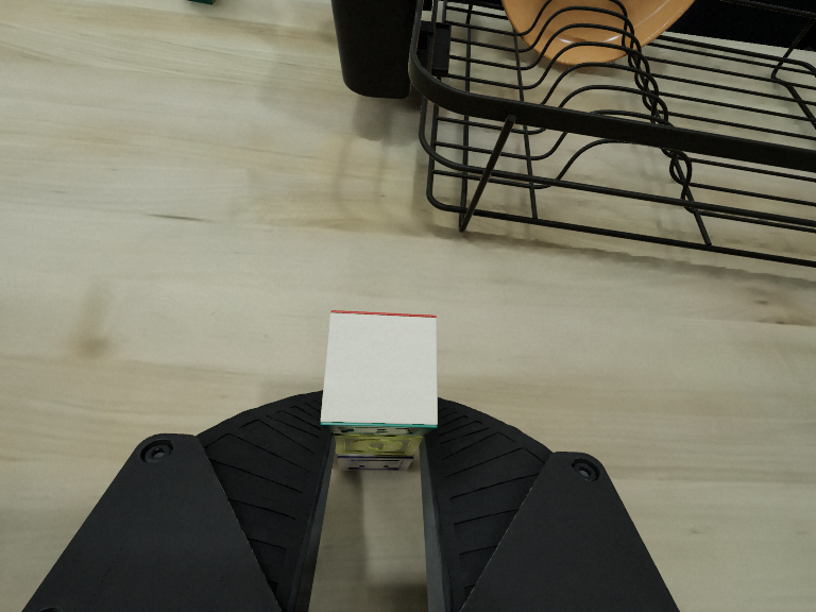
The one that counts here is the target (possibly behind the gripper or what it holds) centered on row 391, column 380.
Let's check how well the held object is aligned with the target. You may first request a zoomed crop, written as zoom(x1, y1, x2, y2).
zoom(310, 280, 490, 460)
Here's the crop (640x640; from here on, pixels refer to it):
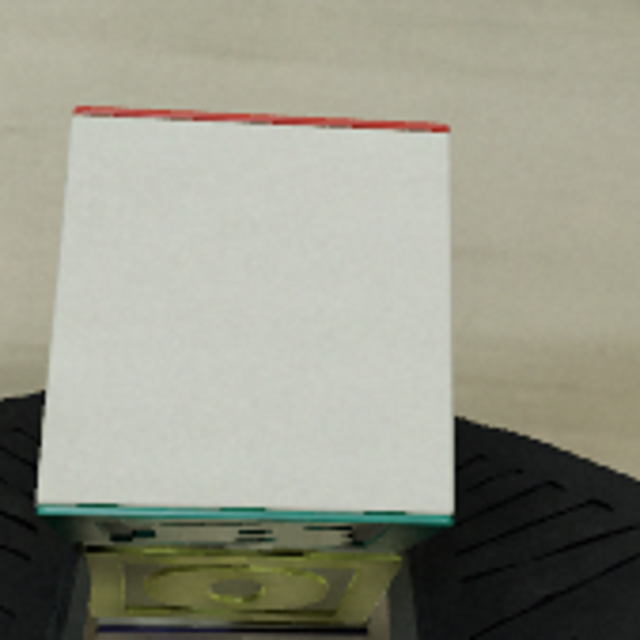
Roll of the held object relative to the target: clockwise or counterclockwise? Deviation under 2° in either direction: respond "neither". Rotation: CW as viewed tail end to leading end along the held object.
neither
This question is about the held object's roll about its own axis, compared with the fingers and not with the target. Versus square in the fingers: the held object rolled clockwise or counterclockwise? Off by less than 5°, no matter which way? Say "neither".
neither
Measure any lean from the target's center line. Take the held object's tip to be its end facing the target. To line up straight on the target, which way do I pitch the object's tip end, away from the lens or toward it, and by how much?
Toward the lens, 10°
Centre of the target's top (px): [249, 394]
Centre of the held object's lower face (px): [245, 376]
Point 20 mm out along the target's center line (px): [262, 316]
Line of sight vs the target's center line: 19°
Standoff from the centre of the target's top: 5 mm
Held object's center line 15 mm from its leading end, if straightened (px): [254, 315]
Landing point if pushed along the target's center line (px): [242, 393]
